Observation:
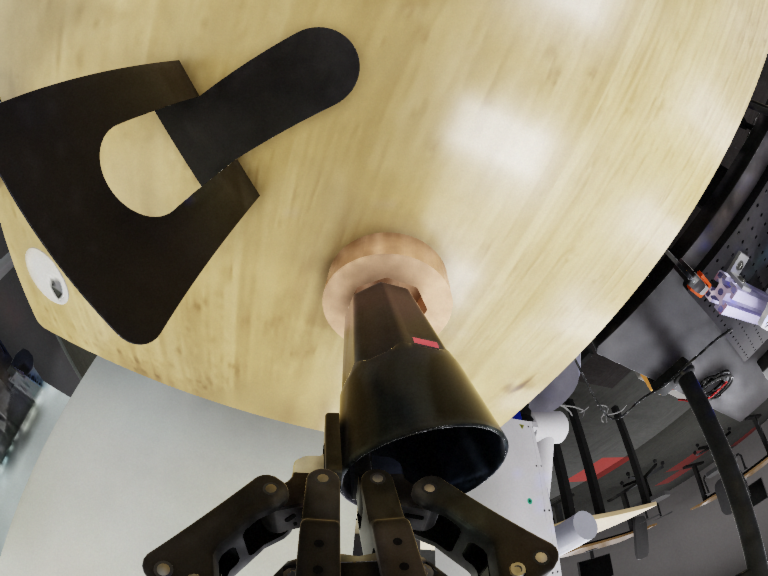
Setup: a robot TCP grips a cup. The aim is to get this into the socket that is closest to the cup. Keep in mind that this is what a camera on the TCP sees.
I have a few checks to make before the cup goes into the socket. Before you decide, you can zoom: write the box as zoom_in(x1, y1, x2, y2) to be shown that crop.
zoom_in(240, 186, 630, 576)
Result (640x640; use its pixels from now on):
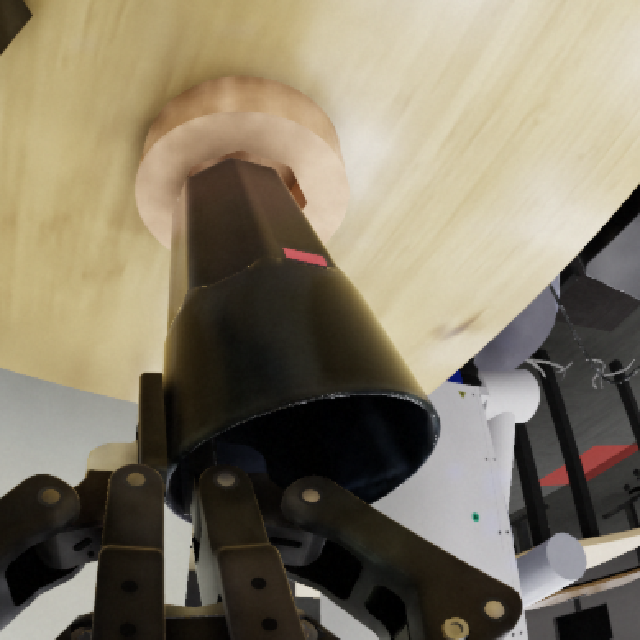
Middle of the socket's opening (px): (241, 202)
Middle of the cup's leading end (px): (232, 208)
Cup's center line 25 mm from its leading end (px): (241, 243)
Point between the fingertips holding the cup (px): (170, 399)
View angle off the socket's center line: 42°
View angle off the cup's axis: 35°
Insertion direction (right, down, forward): [0.02, -0.62, 0.78]
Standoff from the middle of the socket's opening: 7.8 mm
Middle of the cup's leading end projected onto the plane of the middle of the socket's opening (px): (232, 197)
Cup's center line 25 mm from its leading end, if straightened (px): (230, 250)
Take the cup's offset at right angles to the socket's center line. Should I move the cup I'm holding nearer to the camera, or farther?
I should move it farther.
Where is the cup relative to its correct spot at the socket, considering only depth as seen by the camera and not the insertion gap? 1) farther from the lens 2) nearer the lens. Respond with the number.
2
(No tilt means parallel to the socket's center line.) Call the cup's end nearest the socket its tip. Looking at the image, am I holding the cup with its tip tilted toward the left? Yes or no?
Yes
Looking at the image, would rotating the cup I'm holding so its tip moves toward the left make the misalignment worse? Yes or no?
Yes
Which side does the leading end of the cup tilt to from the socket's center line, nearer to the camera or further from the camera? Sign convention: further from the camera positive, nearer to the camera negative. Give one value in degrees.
9
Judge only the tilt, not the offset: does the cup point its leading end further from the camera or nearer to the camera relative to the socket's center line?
Further
